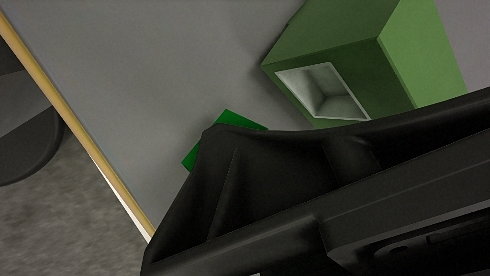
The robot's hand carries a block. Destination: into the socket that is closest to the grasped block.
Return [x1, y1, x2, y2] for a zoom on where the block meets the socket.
[210, 0, 420, 210]
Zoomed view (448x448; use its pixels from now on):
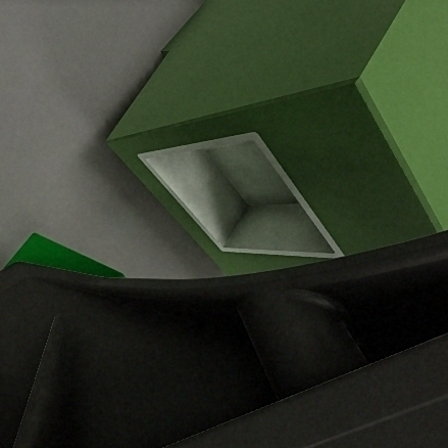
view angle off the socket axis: 61°
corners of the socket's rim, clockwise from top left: [144, 158], [253, 139], [336, 253], [223, 247]

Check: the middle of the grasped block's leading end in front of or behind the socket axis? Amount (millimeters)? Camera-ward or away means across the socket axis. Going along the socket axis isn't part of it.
behind, 5 mm

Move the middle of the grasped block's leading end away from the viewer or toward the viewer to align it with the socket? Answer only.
toward
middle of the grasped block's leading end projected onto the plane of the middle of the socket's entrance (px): [184, 185]
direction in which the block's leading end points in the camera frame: [0.62, -0.77, 0.13]
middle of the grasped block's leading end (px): [113, 294]
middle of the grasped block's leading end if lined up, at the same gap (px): [163, 319]
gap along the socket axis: 37 mm

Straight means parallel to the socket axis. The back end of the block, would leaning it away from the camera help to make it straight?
No

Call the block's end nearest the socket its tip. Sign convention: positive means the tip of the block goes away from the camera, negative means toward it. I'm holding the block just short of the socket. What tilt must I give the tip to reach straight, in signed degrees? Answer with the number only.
3

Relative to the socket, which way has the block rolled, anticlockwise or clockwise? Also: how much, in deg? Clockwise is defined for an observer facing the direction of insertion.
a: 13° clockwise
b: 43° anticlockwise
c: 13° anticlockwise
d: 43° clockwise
a

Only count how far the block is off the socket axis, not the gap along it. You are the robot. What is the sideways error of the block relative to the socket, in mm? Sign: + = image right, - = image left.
-14 mm

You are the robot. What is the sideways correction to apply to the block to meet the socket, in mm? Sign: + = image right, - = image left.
+14 mm
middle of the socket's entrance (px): [235, 203]
